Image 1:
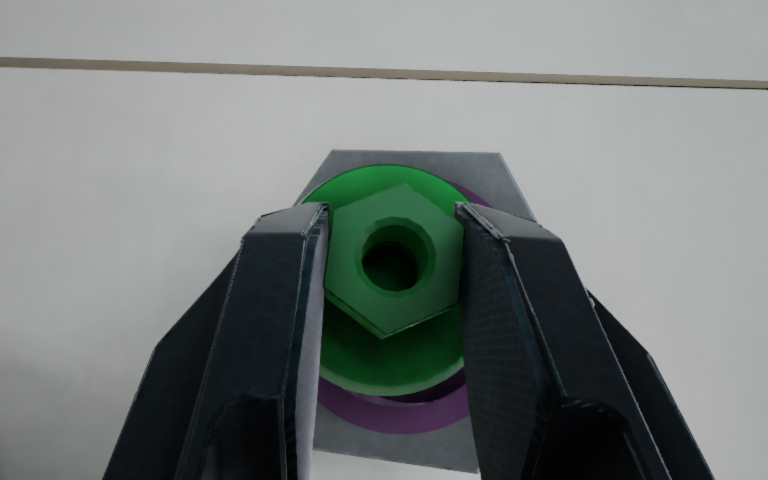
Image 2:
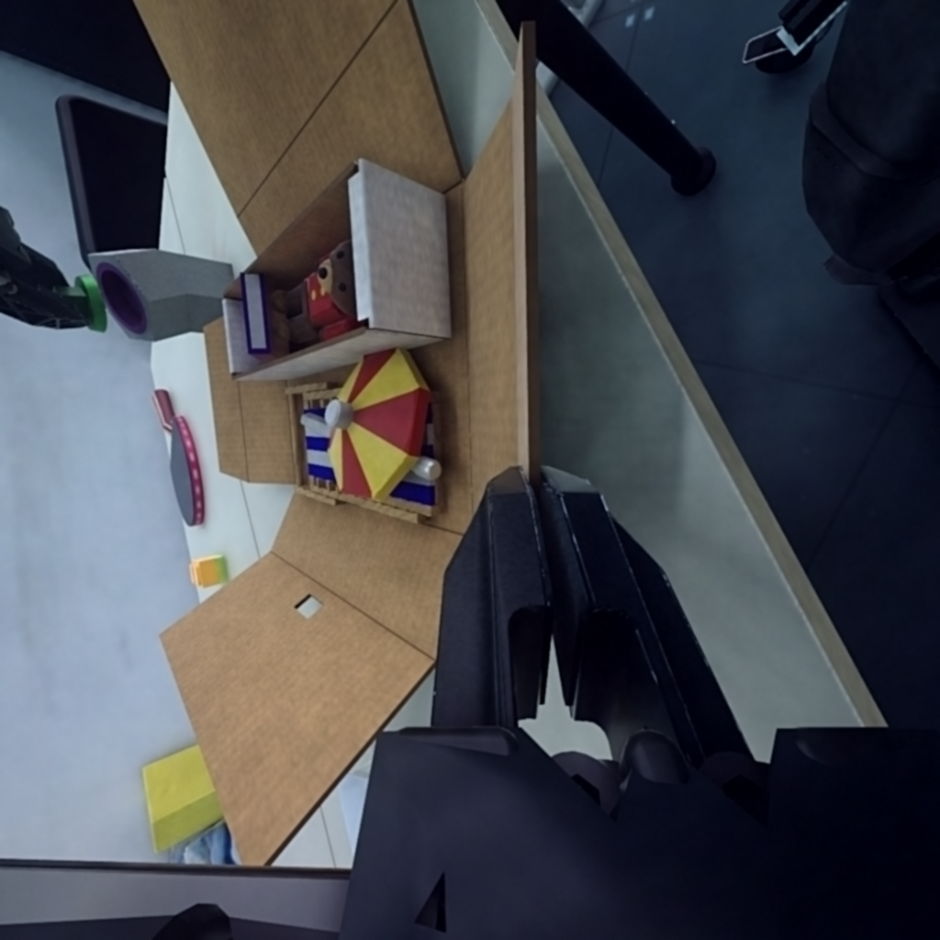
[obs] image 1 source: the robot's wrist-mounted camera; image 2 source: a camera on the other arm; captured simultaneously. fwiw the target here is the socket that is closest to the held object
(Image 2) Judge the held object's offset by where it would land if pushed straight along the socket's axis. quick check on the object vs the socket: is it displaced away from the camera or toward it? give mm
away from the camera, 2.5 mm
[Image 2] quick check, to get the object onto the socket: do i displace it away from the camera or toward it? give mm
toward the camera, 2.5 mm
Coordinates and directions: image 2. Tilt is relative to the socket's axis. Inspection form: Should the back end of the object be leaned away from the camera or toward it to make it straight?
The back end should be leaned 7.9° toward the camera.
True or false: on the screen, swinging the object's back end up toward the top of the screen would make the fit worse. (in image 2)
True
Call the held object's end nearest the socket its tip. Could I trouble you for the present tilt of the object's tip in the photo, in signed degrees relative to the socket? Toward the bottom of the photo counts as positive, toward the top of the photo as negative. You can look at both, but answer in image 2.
+14.7°
